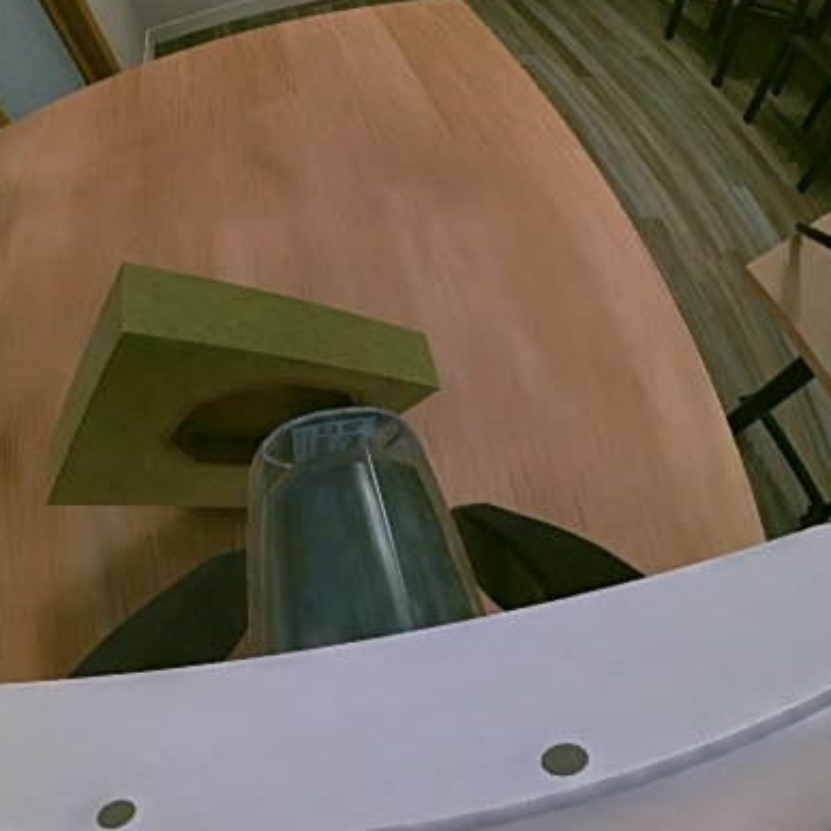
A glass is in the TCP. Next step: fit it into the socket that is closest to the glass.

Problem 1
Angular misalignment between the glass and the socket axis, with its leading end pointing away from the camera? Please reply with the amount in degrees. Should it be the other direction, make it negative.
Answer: 0
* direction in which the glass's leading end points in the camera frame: [-0.19, -0.95, 0.25]
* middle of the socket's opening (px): (265, 430)
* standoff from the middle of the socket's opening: 2.6 mm
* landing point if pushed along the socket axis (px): (329, 430)

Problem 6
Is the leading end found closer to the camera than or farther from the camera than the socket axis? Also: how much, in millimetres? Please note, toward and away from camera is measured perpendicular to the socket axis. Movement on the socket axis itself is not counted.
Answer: farther, 9.5 mm

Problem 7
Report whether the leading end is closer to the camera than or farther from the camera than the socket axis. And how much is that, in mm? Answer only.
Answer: farther, 9.5 mm
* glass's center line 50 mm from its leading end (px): (361, 590)
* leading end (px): (331, 438)
